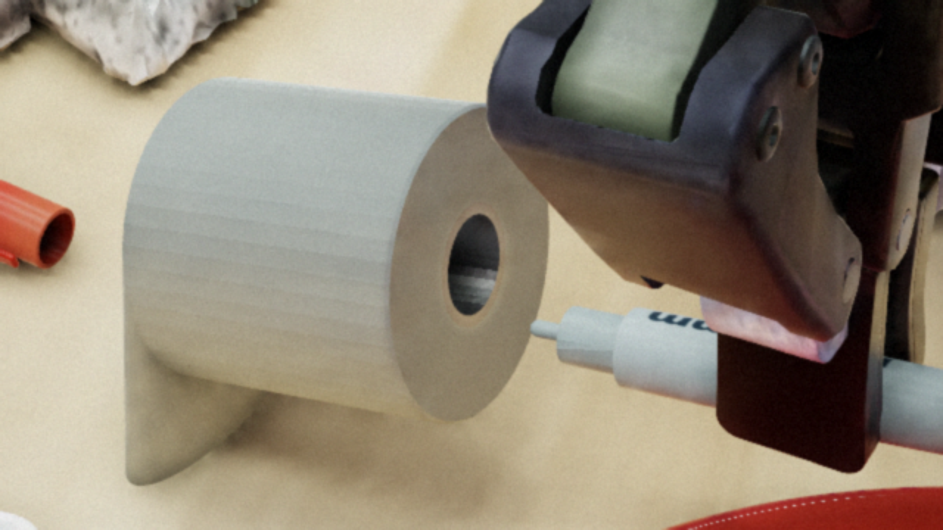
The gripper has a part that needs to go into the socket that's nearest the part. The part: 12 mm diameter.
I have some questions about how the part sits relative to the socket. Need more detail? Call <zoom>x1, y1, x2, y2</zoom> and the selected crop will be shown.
<zoom>310, 90, 750, 530</zoom>
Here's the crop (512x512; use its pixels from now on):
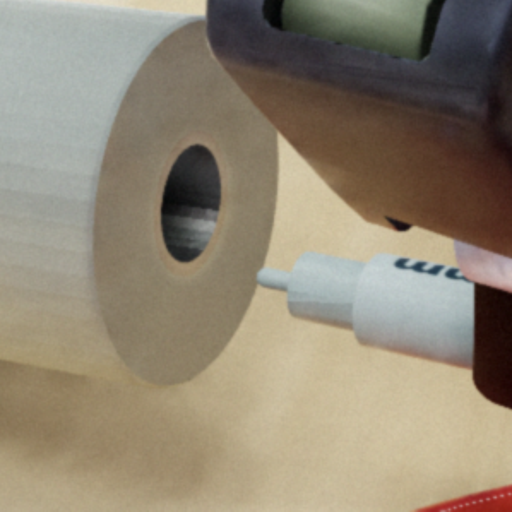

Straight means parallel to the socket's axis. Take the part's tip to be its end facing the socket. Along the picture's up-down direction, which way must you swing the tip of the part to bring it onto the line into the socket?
Downward

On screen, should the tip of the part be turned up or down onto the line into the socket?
down

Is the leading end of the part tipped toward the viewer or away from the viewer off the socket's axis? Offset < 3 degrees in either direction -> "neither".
neither

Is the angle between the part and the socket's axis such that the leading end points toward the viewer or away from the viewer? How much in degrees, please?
Toward, 0.5 degrees

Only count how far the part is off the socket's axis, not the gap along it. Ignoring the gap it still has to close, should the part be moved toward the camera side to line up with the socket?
No

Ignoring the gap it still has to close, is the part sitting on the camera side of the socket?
Yes

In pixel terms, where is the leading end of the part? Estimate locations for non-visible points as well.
(257, 275)

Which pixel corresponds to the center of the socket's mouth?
(191, 203)

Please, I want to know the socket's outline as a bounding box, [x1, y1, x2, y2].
[161, 144, 220, 262]

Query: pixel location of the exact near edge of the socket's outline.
(162, 198)

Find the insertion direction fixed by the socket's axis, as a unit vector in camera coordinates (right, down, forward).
[-0.86, -0.13, 0.49]

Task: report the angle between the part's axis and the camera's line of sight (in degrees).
63.2 degrees

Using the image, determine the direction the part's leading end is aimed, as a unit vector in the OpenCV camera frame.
[-0.86, -0.17, 0.48]

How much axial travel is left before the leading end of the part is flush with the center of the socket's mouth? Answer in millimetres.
13.2 mm

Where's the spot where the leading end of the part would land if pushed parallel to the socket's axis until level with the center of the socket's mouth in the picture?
(168, 261)

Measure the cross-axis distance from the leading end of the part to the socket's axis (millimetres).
8.8 mm
